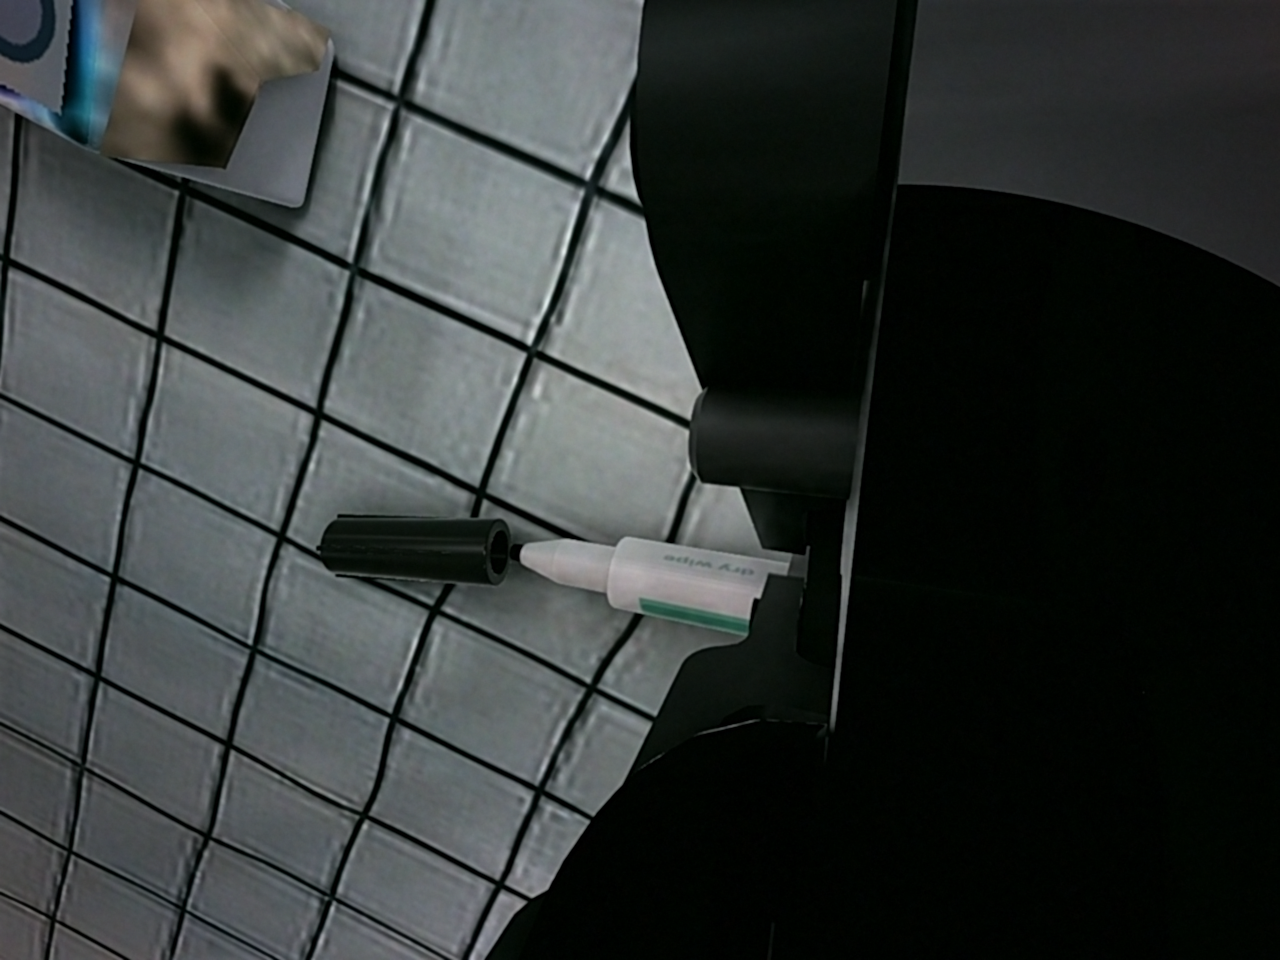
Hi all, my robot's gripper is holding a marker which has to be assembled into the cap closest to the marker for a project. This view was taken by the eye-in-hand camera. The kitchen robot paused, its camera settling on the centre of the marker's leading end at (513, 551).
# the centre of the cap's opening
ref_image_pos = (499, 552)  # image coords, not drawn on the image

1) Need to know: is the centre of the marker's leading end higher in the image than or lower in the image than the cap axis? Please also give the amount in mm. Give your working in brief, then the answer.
Leading end at (513, 551), cap at (499, 552)
Gap along the axis ≈ 3.6 mm
Pushed straight in, it lands at (499, 551)
Its miss has a component of 1.1 px toward the top of the picture
Scale that way ≈ 4.32 px/mm
Offset = 1.1 / 4.32 = 0.3 mm
=> 0.3 mm higher

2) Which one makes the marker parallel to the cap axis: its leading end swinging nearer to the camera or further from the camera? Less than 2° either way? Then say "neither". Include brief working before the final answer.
If it were straight, the marker would be seen about 69° from end-on
It's seen about 59° from end-on
Its rear end leans 69 - 59 = 10° nearer to the camera, so its leading end points further from the camera
=> Nearer

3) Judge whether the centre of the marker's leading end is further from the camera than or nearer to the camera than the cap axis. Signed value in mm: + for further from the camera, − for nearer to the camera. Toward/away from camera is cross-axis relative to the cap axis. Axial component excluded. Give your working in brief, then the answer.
Leading end at (513, 551), cap at (499, 552)
Gap along the axis ≈ 3.6 mm
Pushed straight in, it lands at (499, 551)
Its miss has a component of 0.2 px nearer to the camera
Scale that way ≈ 1.68 px/mm
Offset = 0.2 / 1.68 = 0.1 mm
=> -0.1
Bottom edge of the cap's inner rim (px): (498, 574)
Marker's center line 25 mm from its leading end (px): (611, 570)
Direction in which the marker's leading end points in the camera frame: [-0.93, -0.12, 0.36]
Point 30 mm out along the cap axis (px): (625, 557)
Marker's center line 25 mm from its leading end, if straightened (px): (619, 556)
